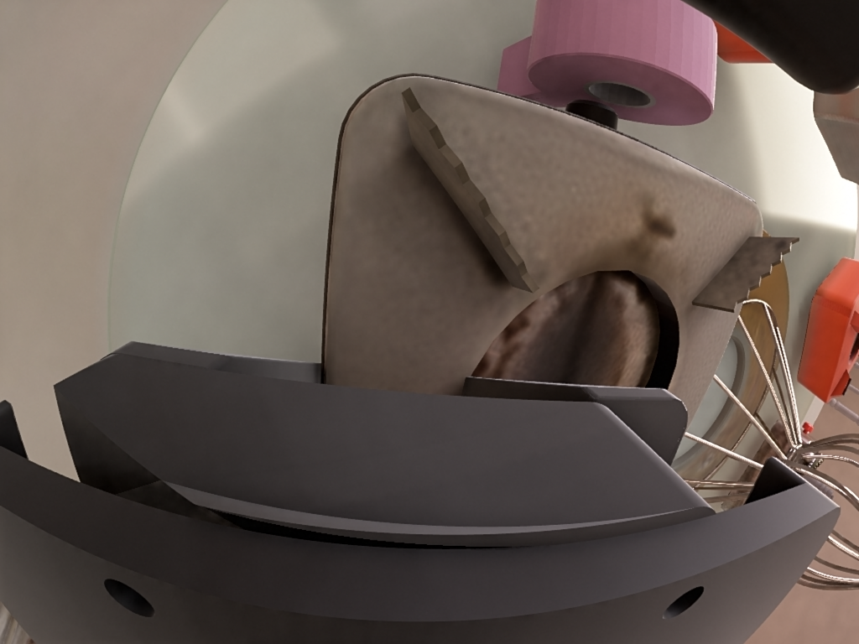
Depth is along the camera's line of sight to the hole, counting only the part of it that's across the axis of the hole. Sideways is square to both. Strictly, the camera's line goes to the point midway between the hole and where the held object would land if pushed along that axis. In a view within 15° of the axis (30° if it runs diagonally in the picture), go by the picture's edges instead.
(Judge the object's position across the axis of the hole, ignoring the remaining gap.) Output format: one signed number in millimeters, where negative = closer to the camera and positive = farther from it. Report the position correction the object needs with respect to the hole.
-7.9
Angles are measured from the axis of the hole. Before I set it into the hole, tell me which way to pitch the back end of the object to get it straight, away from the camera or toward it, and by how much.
Toward the camera by 3°
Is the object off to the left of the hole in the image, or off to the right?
It's off to the left.
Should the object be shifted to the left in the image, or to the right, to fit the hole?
It should be shifted to the right.
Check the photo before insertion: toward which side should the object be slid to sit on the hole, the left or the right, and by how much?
The right, 9.1 mm
